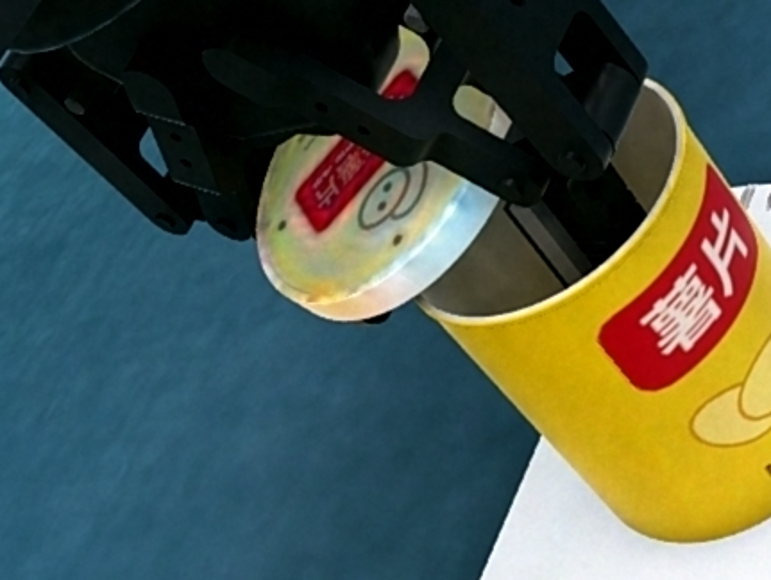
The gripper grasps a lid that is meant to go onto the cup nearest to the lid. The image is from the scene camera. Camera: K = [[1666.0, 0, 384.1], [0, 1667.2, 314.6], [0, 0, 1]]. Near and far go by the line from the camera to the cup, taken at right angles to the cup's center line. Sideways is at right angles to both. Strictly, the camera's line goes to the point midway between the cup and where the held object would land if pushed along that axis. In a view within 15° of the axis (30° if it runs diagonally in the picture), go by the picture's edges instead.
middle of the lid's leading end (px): [398, 171]

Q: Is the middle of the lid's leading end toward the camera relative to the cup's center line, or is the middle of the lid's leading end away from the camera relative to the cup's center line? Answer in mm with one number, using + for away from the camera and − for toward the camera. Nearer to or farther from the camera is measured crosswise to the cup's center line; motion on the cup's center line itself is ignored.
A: 24.0

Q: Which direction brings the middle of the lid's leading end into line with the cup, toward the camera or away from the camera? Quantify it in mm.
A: toward, 24.0 mm

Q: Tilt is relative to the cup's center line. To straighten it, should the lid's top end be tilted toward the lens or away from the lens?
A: Away from the lens, 4 degrees.

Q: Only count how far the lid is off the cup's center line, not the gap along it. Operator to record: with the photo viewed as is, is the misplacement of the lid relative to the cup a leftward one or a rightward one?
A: Leftward

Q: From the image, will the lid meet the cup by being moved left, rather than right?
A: No
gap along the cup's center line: 10.7 mm
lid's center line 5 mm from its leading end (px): [382, 160]
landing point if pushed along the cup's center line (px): [425, 203]

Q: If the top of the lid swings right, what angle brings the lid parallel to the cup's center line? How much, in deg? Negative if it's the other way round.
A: 12

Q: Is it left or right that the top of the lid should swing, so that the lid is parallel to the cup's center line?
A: right
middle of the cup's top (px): [536, 193]
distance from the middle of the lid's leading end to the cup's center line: 30.9 mm
